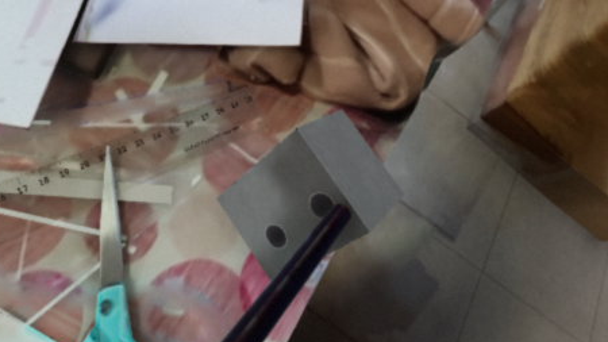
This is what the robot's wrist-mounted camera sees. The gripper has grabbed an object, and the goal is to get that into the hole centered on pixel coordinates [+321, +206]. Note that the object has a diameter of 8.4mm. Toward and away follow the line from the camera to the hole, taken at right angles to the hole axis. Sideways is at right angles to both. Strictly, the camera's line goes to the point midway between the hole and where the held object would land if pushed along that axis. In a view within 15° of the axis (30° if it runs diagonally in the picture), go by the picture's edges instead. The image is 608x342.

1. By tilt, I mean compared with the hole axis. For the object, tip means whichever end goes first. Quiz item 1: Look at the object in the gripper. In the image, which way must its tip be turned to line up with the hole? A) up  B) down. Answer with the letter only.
B

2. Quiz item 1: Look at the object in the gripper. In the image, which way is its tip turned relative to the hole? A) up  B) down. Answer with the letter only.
A

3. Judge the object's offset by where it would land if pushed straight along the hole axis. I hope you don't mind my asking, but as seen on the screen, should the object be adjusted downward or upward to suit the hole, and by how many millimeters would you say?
Upward, 7 mm

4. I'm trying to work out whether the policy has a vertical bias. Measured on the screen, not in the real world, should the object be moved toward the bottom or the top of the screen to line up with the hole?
Top

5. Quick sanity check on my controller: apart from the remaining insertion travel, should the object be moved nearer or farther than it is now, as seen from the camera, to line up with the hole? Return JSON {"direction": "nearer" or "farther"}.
{"direction": "farther"}

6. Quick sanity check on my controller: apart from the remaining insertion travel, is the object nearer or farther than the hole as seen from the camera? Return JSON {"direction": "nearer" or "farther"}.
{"direction": "nearer"}
